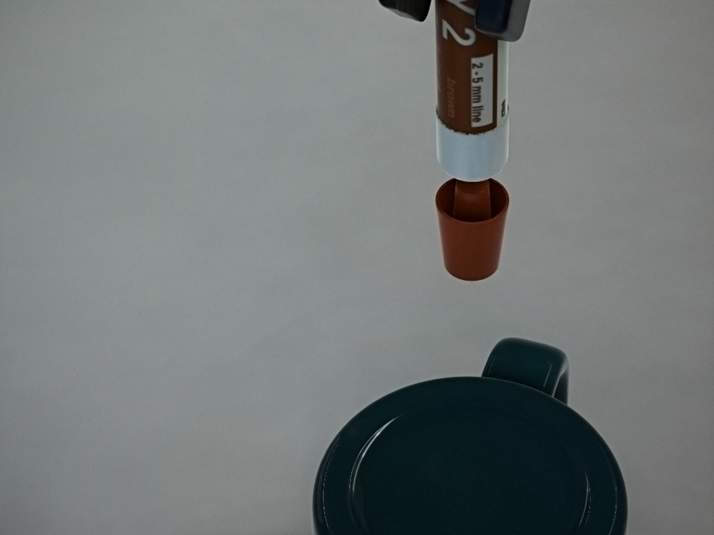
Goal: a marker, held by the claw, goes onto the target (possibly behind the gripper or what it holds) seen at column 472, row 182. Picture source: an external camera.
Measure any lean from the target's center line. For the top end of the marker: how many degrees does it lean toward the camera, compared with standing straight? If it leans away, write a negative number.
+4.0°
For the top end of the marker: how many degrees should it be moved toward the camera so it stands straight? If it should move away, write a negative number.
-4.0°
